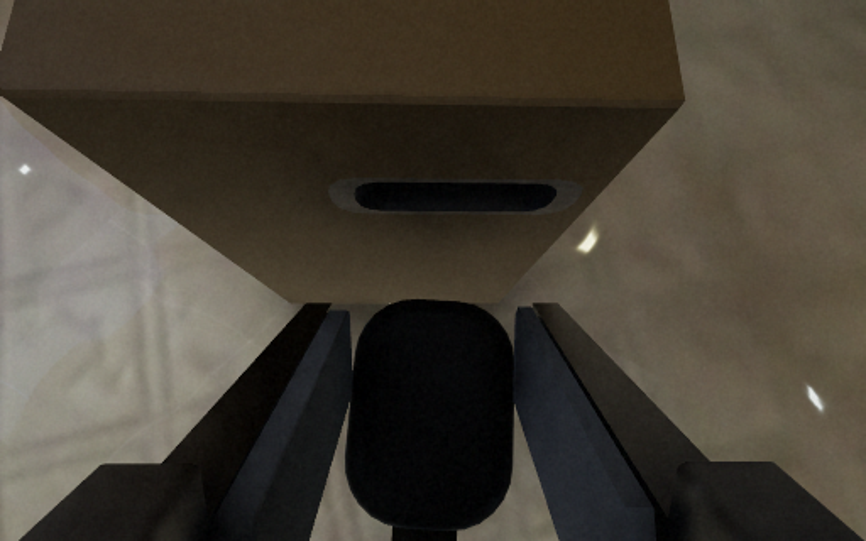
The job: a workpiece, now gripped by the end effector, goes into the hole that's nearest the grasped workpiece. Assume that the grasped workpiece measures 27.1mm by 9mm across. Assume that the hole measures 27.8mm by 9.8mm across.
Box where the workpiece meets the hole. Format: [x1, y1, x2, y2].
[200, 71, 670, 541]
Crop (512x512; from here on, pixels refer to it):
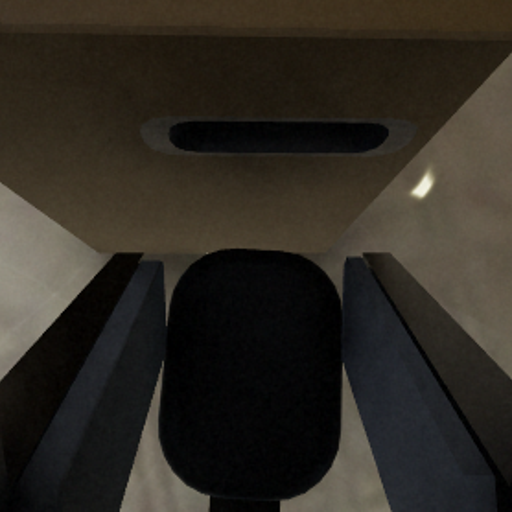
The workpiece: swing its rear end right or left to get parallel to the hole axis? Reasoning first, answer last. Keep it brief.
Leading end at (259, 250)
30 mm back along its center line: (247, 452)
If it were straight, that would be at (261, 452)
The difference has a component of 14.5 px left
At about 6.83 px/mm, that's 14.5 / 6.83 = 2.1 mm
Its rear end leans asin(2.1 / 30) = 4° that way, so its leading end points right
Answer: Right
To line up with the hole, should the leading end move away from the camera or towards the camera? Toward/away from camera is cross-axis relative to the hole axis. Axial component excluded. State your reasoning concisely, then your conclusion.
Leading end at (259, 250), hole at (278, 138)
Gap along the axis ≈ 10.7 mm
Pushed straight in, it lands at (258, 187)
Its miss has a component of 47.6 px away from the camera
Scale that way ≈ 2.39 px/mm
Offset = 47.6 / 2.39 = 19.9 mm
Answer: Towards
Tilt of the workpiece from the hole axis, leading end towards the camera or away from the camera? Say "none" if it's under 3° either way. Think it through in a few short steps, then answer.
If it were straight, the workpiece would be seen about 79° from end-on
It's seen about 80° from end-on
Its rear end leans 80 - 79 = 1° away from the camera, so its leading end points towards the camera
Answer: none
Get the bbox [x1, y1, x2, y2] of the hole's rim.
[167, 121, 388, 153]
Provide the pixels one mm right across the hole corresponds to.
7.8
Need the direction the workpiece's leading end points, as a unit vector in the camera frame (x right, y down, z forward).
[0.06, -0.97, 0.24]
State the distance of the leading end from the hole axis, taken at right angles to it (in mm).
20.1 mm
